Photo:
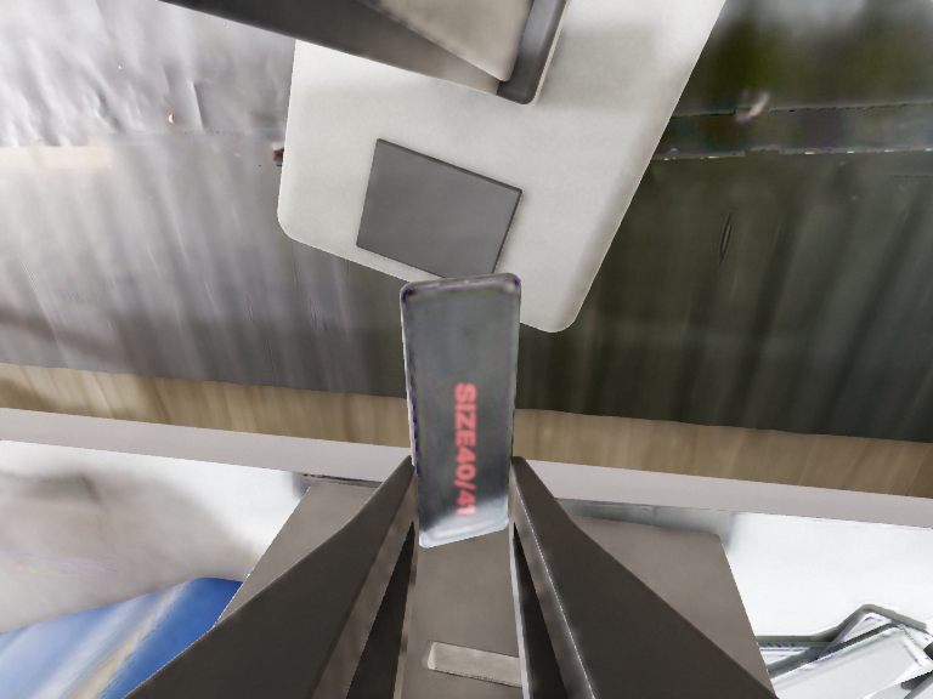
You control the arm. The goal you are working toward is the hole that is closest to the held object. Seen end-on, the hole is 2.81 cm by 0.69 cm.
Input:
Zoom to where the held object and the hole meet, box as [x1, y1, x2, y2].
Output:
[180, 119, 760, 699]
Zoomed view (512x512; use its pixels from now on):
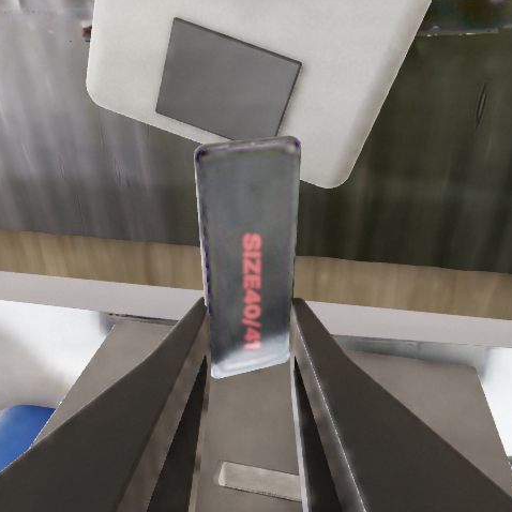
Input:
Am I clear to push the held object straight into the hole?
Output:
No. Roll the held object 27° clockwise, as seen from its rear end. Move the held object 4 mm right and 12 mm toward the camera. Then guide it straight in.
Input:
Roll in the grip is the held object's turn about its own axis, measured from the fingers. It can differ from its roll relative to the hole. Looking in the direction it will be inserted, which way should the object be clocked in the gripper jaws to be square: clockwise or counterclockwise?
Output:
Clockwise
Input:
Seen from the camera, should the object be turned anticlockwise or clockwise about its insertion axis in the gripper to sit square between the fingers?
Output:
Clockwise
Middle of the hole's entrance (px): [266, 481]
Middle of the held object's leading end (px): [251, 368]
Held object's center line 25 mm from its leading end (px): [250, 300]
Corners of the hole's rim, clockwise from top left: [223, 461], [315, 478], [313, 504], [217, 484]
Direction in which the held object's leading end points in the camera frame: [0.00, 0.88, 0.47]
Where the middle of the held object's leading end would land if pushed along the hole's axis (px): [252, 442]
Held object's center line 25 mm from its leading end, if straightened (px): [250, 298]
